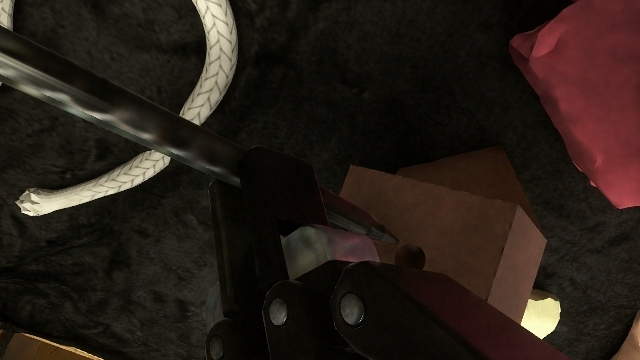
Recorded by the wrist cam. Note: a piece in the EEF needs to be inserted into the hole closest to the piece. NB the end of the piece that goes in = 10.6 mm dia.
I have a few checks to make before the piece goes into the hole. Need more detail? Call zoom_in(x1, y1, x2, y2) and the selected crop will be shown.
zoom_in(270, 150, 450, 330)
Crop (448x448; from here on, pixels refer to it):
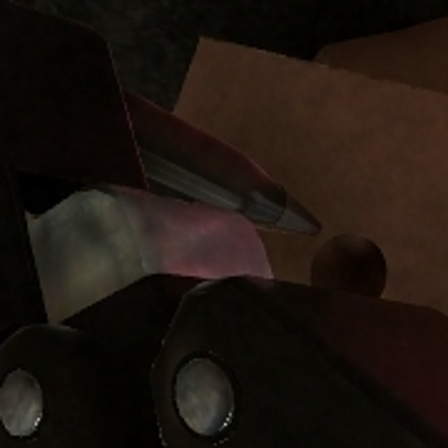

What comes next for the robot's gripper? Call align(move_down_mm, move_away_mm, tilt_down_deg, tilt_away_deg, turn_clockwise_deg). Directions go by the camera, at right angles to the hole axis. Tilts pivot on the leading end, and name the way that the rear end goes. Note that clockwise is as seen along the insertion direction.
align(3.9, 0.3, 0, -18, 0)
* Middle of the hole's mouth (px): x=347, y=273
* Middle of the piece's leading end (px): x=316, y=229
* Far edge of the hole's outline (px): x=313, y=258
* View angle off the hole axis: 24 degrees
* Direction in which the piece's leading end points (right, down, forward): [0.74, 0.38, 0.56]
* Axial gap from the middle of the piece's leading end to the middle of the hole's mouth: 16 mm
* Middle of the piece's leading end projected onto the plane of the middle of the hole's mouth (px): x=360, y=250
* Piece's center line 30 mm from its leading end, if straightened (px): x=209, y=177
